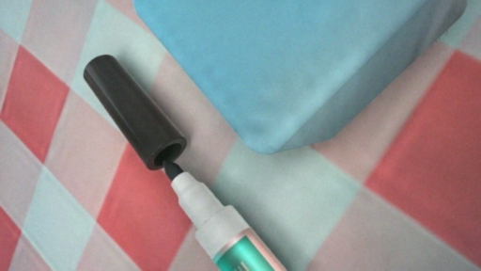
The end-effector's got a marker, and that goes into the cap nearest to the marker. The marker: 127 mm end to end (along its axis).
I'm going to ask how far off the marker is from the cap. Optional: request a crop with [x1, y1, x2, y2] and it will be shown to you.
[120, 130, 220, 230]
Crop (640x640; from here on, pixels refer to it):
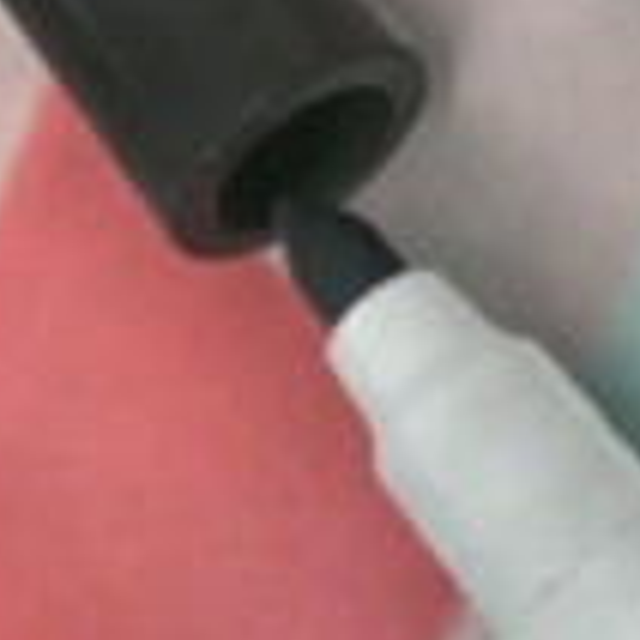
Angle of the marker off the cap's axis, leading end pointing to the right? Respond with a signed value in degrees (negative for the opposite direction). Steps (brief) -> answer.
Leading end at (286, 196)
20 mm back along its center line: (520, 486)
If it were straight, that would be at (517, 490)
The difference has a component of 4.6 px to the right
At about 20.69 px/mm, that's 4.6 / 20.69 = 0.2 mm
Its rear end leans asin(0.2 / 20) = 1° that way, so its leading end points to the left
Answer: -1
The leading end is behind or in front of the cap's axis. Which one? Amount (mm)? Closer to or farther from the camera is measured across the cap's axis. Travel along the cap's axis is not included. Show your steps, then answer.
Leading end at (286, 196), cap at (306, 158)
Gap along the axis ≈ 1.3 mm
Pushed straight in, it lands at (271, 178)
Its miss has a component of 5.9 px toward the viewer
Scale that way ≈ 7.74 px/mm
Offset = 5.9 / 7.74 = 0.8 mm
Answer: 0.8 mm in front
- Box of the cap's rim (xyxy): [217, 85, 392, 230]
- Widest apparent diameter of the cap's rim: 213 px
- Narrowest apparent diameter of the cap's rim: 84 px
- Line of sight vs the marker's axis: 66 deg
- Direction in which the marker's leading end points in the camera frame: [-0.64, -0.69, 0.34]
